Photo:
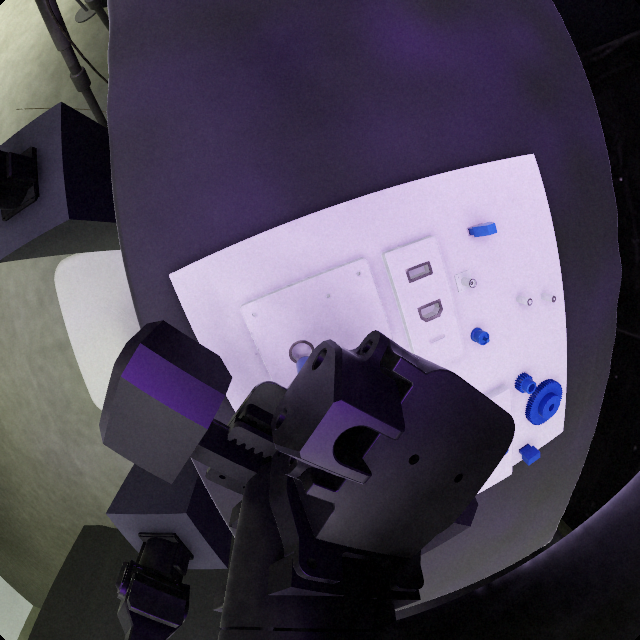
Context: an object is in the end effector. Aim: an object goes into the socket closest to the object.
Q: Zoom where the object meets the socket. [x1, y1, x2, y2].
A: [240, 310, 340, 410]
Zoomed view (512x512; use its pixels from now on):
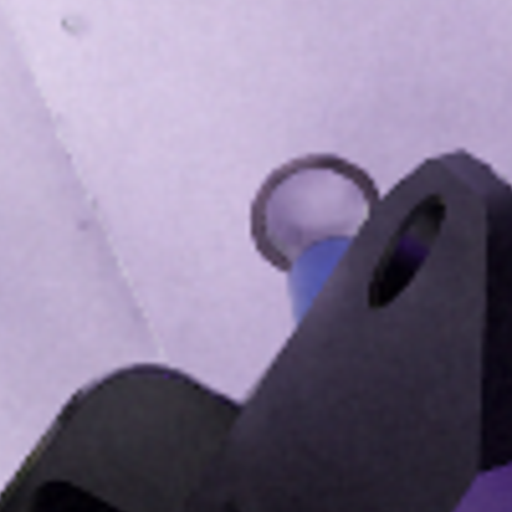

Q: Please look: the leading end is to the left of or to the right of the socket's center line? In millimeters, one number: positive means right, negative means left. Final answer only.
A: 1.8

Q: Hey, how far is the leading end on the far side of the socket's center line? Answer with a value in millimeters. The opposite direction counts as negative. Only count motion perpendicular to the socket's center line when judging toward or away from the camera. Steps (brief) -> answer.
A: Leading end at [338, 284], socket at [316, 219]
Gap along the axis ≈ 19.7 mm
Pushed straight in, it lands at [331, 239]
Its miss has a component of 22.1 px to the far side
Scale that way ≈ 5.73 px/mm
Offset = 22.1 / 5.73 = 3.9 mm
Answer: 3.9
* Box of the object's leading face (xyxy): [286, 234, 390, 334]
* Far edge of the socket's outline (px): [324, 267]
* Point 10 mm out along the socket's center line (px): [320, 240]
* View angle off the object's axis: 20°
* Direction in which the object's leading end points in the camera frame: [-0.15, -0.19, 0.97]
